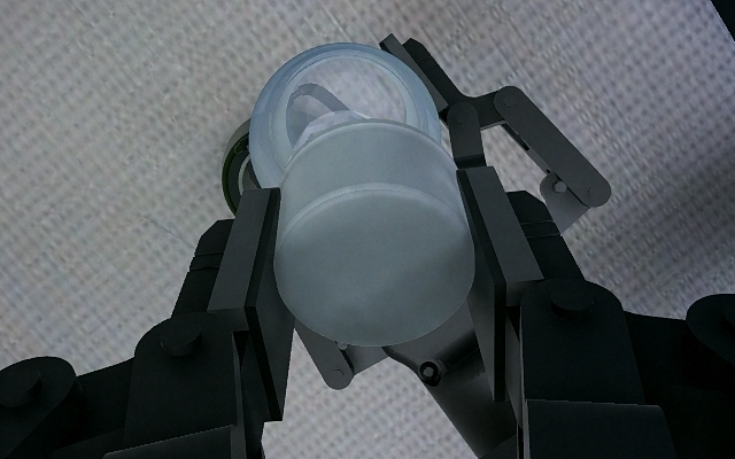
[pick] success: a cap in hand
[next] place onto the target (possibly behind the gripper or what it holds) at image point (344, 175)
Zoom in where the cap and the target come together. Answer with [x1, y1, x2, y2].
[180, 40, 510, 370]
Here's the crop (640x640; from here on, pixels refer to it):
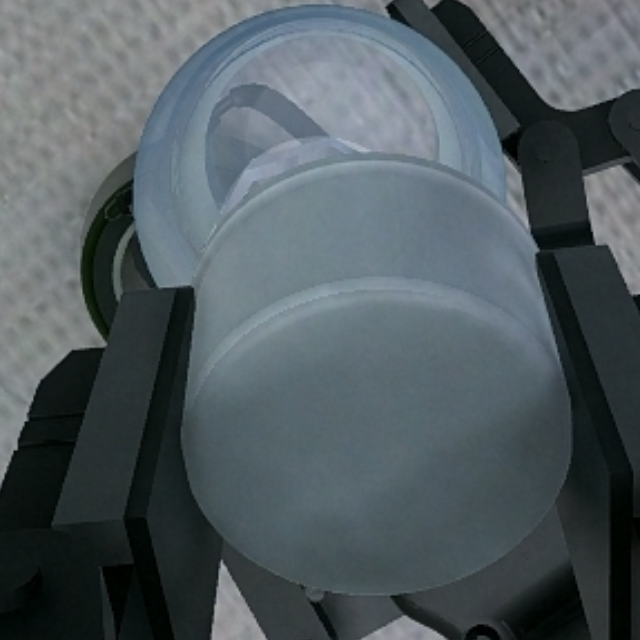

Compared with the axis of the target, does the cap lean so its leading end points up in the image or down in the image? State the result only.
up

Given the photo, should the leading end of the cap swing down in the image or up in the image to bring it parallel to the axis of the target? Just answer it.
down
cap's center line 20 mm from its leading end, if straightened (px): [377, 368]

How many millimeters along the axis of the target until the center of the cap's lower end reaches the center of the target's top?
Unclear when looking along the axis: roughly 24 to 40 mm. A side view would help.
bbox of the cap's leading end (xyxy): [189, 150, 550, 459]

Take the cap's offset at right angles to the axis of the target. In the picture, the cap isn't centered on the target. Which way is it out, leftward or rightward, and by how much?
Rightward, 5.1 mm

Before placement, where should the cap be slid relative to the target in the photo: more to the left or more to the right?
It should be slid more to the left.
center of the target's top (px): [318, 263]
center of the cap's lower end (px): [369, 317]
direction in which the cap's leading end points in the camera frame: [-0.03, -0.56, 0.83]
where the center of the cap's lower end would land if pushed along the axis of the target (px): [362, 263]
